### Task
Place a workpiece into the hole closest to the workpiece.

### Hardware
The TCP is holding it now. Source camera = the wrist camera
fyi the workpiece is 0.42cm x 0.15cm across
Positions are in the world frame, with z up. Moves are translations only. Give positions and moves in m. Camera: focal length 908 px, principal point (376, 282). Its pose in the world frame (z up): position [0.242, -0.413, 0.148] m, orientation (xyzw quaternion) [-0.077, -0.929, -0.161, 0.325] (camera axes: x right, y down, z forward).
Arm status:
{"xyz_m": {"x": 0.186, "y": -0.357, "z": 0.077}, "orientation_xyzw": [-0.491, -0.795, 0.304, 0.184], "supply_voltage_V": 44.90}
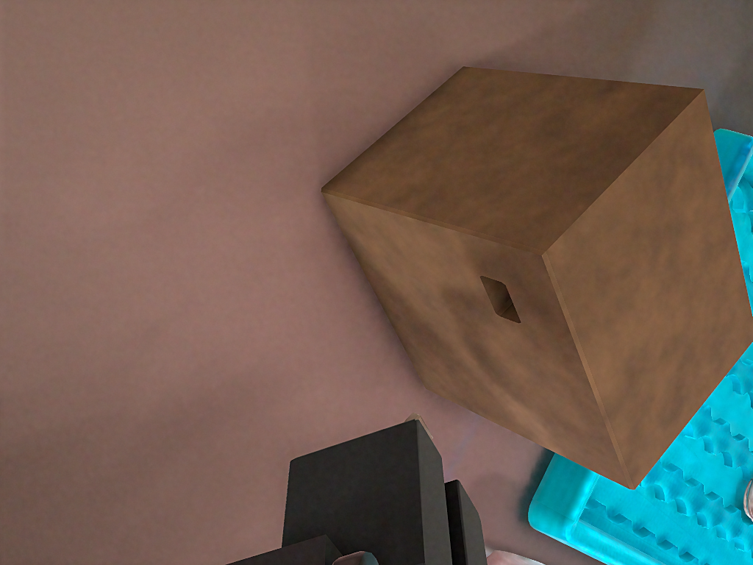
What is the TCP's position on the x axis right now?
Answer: 0.186 m
